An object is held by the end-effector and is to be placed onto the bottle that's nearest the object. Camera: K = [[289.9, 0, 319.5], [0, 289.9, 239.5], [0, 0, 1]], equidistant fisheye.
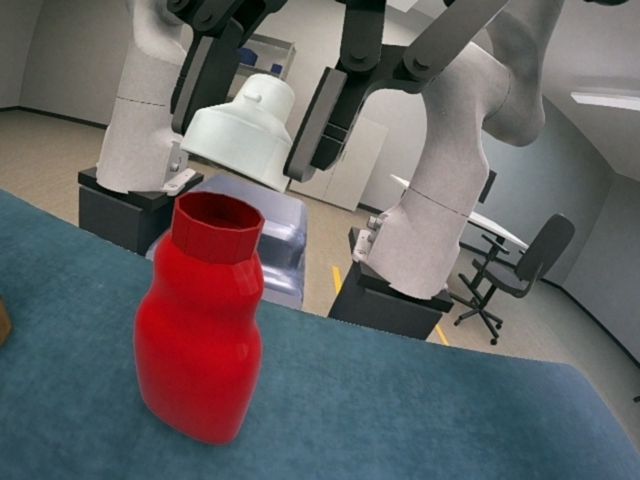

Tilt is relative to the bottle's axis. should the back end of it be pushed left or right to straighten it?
left
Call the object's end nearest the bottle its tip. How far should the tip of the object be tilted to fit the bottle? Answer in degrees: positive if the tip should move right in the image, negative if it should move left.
+9°
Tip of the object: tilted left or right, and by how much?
Left by 9°
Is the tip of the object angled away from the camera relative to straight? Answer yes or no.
no
